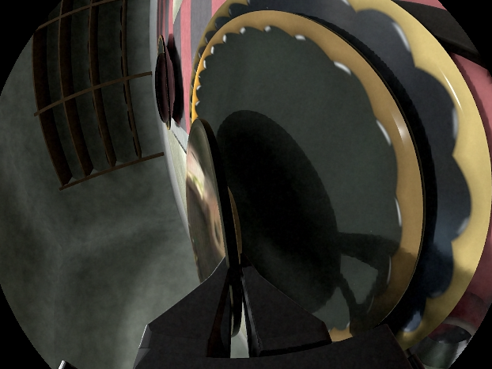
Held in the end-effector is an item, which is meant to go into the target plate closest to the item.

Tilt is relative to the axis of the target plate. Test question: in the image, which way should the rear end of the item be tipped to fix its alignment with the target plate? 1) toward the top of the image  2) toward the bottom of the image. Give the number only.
2

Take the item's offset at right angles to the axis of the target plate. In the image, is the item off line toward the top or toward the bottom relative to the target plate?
Toward the bottom

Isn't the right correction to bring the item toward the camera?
Yes
